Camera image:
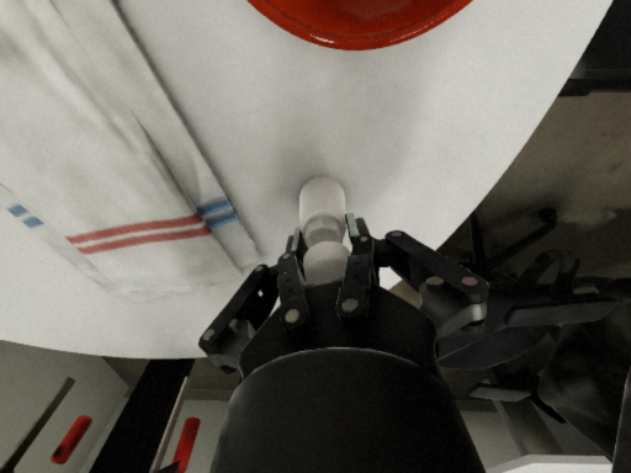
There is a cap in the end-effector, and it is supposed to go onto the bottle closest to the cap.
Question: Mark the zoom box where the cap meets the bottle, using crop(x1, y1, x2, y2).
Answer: crop(250, 180, 380, 310)
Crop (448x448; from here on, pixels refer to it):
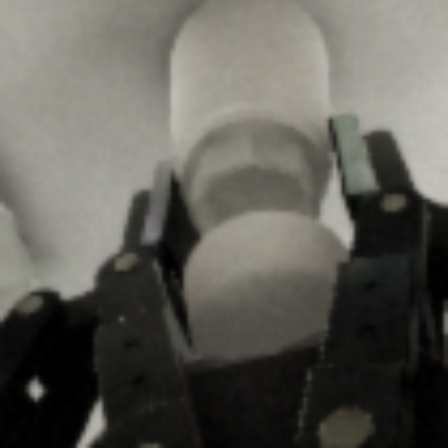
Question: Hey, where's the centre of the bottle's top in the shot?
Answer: (255, 213)
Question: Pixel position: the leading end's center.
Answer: (269, 283)
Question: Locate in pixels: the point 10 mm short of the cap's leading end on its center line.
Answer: (271, 319)
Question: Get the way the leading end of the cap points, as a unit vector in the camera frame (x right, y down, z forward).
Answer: [0.00, -0.55, 0.83]
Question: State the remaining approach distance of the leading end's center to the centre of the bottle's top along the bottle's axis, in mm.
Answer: 21.4 mm
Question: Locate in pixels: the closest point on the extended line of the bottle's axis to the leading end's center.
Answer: (259, 282)
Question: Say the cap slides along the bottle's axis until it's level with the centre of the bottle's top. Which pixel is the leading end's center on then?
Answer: (264, 214)
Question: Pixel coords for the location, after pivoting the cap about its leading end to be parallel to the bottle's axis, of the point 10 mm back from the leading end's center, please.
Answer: (272, 321)
